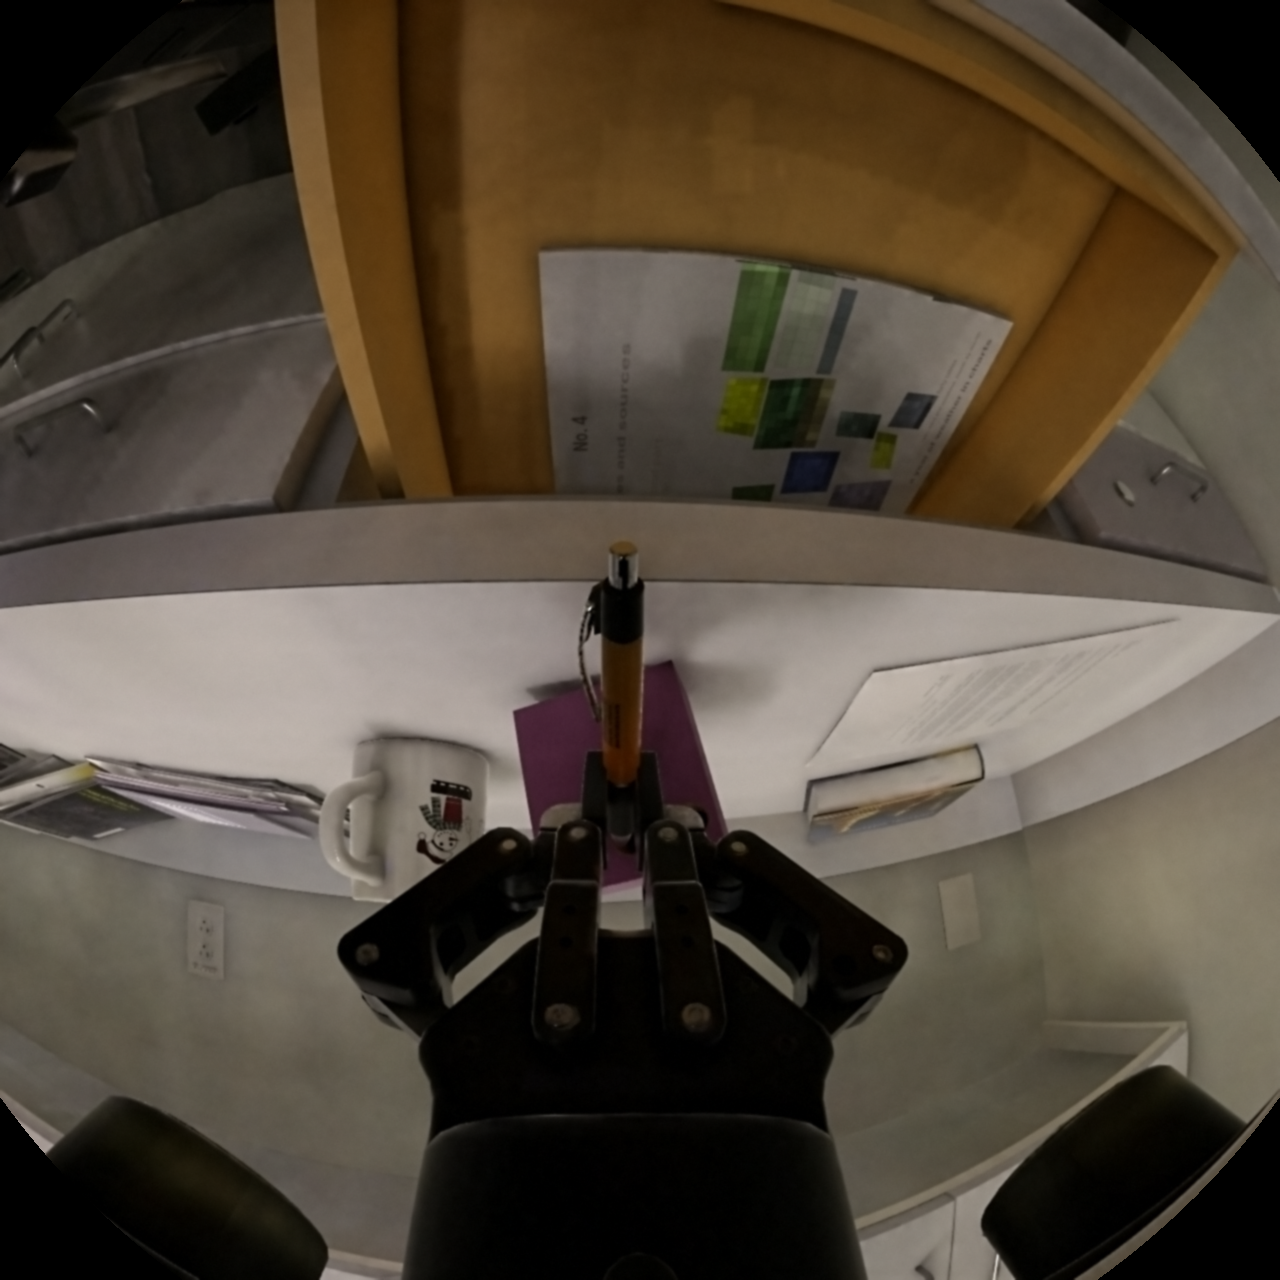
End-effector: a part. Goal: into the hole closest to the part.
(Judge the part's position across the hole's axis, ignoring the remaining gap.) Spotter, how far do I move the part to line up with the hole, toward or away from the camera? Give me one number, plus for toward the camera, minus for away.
+1 mm
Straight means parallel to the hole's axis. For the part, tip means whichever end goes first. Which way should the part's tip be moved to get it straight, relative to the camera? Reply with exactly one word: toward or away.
toward
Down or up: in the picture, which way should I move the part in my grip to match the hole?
up
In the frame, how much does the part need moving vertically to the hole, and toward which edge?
4 mm, toward the top edge
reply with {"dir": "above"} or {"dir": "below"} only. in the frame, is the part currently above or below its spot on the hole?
{"dir": "below"}
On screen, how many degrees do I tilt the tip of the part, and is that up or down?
25.5°, up
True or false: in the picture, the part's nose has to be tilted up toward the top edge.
True
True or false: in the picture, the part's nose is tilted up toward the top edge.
False
